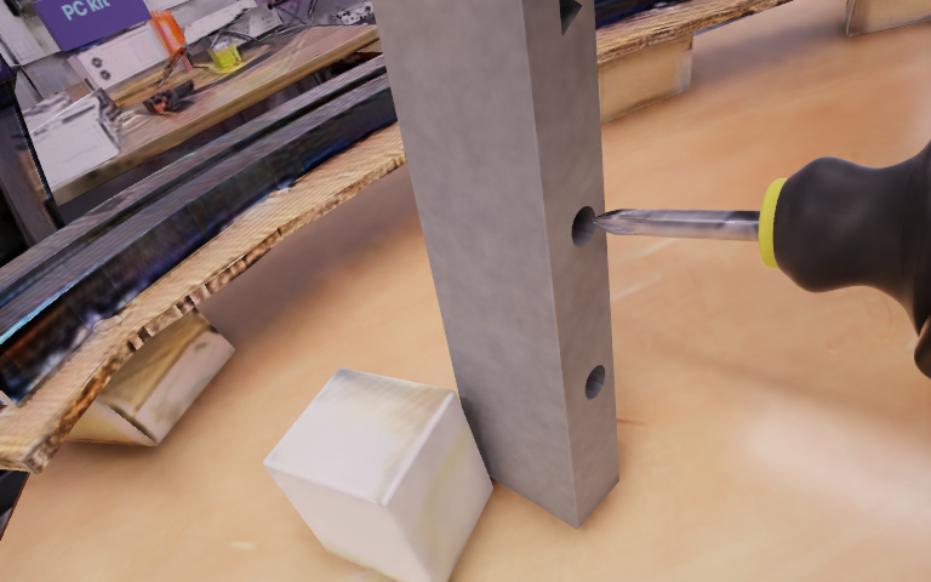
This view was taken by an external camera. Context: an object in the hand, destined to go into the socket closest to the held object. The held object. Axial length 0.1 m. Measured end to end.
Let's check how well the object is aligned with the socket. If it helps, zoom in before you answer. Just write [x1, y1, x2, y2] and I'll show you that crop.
[490, 60, 730, 300]
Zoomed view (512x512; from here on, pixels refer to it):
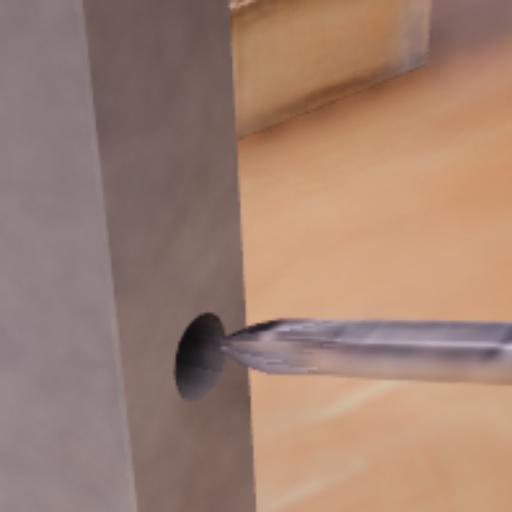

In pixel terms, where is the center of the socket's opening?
[200, 358]

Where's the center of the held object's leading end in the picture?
[223, 344]

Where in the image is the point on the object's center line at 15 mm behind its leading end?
[357, 349]

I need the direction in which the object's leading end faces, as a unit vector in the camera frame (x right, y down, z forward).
[-0.73, -0.11, 0.67]

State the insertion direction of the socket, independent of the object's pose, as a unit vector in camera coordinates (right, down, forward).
[-0.71, -0.25, 0.66]

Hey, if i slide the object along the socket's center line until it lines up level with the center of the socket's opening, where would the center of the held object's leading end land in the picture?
[184, 336]

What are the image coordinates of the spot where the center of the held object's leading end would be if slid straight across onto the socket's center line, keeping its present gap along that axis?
[238, 366]

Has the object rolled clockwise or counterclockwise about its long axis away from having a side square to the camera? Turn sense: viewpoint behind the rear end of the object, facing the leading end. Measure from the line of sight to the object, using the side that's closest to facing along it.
Counterclockwise

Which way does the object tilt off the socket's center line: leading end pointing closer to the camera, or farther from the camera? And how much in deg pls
0 degrees

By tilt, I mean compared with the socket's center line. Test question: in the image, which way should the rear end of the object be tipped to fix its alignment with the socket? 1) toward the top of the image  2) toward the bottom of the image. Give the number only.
2

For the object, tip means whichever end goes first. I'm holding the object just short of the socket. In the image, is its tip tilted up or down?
Down

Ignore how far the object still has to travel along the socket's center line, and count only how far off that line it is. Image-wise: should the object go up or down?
Down

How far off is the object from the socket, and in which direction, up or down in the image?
1.9 mm up

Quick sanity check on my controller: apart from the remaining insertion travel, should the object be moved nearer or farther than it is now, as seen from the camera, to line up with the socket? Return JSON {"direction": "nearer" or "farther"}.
{"direction": "farther"}

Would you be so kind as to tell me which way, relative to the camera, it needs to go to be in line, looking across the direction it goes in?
Away from the camera
